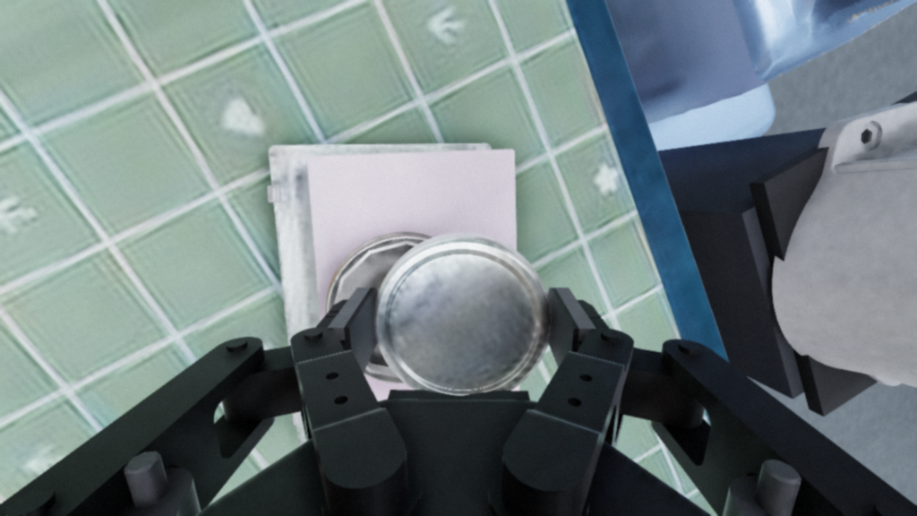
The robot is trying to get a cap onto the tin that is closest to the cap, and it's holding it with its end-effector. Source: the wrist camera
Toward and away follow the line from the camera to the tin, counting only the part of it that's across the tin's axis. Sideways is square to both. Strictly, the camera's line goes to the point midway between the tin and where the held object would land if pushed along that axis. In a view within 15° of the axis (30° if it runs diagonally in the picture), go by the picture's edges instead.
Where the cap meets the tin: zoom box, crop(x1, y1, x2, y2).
crop(230, 60, 610, 440)
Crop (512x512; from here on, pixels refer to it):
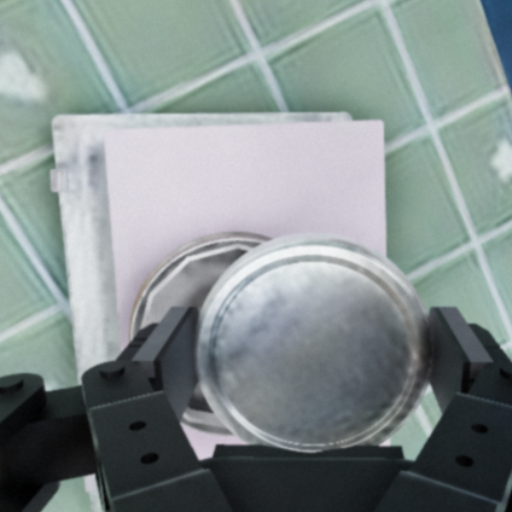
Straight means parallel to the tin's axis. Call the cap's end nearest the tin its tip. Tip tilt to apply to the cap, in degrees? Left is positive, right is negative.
+13.7°
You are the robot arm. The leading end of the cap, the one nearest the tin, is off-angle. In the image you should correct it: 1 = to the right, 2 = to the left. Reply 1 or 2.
2
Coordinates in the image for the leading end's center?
[313, 345]
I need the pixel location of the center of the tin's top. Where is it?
[237, 340]
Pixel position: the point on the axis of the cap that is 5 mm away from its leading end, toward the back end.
[313, 352]
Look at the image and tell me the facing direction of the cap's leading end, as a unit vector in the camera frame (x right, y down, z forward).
[0.02, -0.23, 0.97]
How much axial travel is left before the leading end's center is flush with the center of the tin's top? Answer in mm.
15.3 mm
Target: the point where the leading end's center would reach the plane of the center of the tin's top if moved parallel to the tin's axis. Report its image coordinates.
[302, 330]
